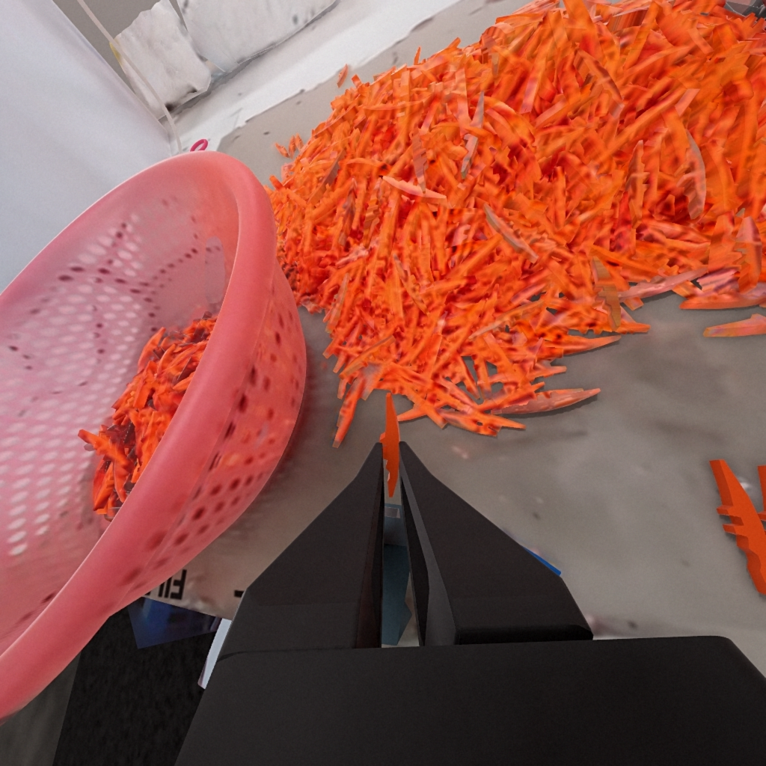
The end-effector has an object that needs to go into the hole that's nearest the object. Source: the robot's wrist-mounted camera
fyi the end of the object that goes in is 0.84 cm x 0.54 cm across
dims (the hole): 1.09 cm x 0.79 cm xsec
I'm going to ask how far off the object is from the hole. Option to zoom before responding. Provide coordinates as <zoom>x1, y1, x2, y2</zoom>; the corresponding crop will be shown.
<zoom>330, 410, 470, 550</zoom>
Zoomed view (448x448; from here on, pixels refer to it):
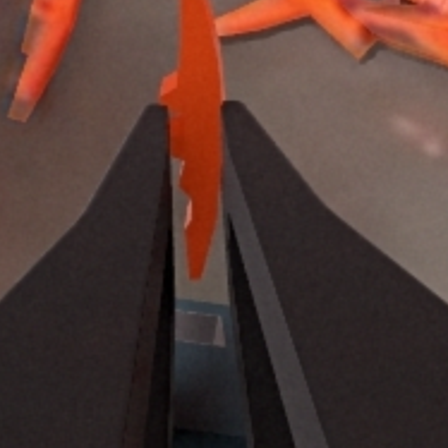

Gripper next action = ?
Swing the object's back end 9 degrees right and 14 degrees away from the camera, pivoting on its leading end. Turn it 7 degrees counterclockwise, as seen from its back end. Move the object 7.2 mm away from the camera. Then guide it straight in.

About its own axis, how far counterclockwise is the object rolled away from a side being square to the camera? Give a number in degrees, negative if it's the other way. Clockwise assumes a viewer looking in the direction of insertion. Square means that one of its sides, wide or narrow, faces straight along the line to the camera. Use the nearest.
-4

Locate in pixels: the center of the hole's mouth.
(185, 325)

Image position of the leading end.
(197, 266)

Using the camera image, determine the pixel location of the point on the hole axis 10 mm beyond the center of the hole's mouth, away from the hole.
(196, 263)

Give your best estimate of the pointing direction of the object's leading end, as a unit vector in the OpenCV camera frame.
[0.02, 0.96, 0.27]

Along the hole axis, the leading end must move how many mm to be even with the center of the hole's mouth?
12.9 mm

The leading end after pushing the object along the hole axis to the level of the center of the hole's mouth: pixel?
(182, 352)
